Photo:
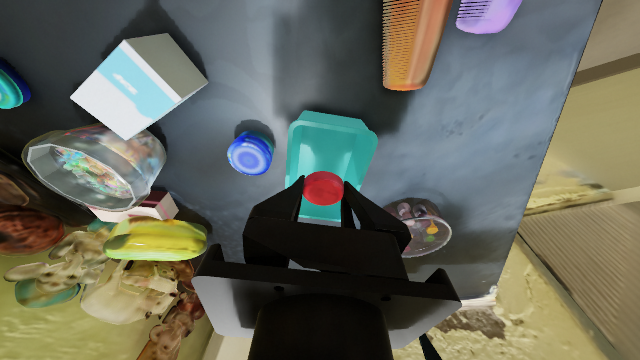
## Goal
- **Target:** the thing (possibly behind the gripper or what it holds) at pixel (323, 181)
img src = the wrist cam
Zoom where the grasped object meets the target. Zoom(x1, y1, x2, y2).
zoom(260, 100, 420, 260)
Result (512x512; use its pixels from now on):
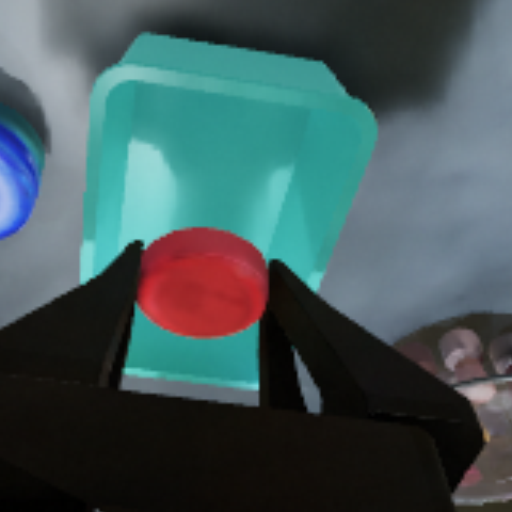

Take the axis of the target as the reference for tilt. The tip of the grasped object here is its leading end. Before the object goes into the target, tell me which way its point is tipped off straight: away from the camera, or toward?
Toward
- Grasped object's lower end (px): [202, 272]
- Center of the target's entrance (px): [203, 260]
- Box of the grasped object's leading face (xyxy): [138, 225, 268, 312]
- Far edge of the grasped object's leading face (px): [201, 312]
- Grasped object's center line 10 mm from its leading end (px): [201, 301]
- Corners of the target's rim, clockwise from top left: [107, 74], [370, 117], [268, 384], [86, 361]
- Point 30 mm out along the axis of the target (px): [201, 342]
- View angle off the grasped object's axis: 48°
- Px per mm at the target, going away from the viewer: 2.7
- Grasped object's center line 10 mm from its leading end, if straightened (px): [202, 298]
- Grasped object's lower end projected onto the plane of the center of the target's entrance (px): [203, 259]
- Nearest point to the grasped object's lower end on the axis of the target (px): [203, 274]
